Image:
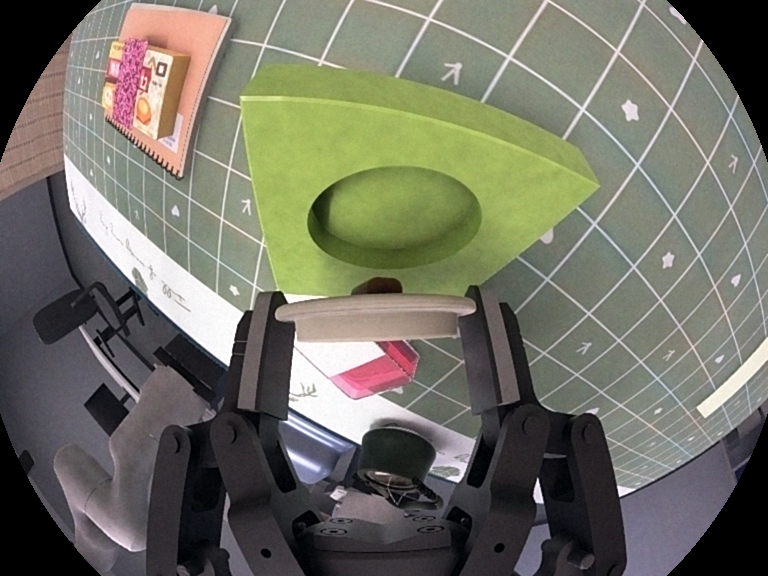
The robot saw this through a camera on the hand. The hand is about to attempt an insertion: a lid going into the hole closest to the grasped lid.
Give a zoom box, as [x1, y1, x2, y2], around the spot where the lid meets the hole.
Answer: [250, 20, 590, 360]
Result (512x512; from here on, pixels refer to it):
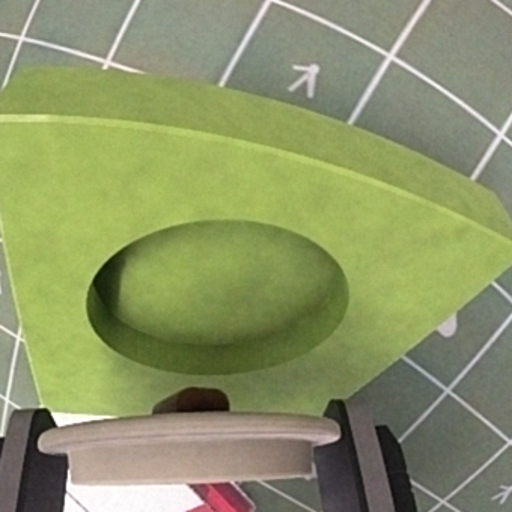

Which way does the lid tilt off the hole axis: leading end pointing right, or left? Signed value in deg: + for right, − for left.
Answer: -1

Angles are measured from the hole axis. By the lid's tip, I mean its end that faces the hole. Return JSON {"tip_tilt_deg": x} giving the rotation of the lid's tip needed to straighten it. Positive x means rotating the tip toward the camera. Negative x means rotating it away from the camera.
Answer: {"tip_tilt_deg": -12}

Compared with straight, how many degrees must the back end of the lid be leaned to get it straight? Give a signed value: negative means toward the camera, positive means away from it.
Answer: -12°

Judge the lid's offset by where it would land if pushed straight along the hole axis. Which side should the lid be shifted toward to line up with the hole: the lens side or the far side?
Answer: the far side

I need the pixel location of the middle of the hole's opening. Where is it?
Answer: (218, 316)

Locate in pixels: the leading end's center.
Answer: (187, 394)

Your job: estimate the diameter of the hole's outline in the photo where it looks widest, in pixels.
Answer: 263 px

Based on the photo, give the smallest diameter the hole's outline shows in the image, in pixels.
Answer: 154 px

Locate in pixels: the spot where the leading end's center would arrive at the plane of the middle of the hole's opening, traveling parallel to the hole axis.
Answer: (186, 309)

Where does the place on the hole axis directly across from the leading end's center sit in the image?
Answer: (223, 399)

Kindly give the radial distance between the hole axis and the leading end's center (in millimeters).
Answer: 8.3 mm
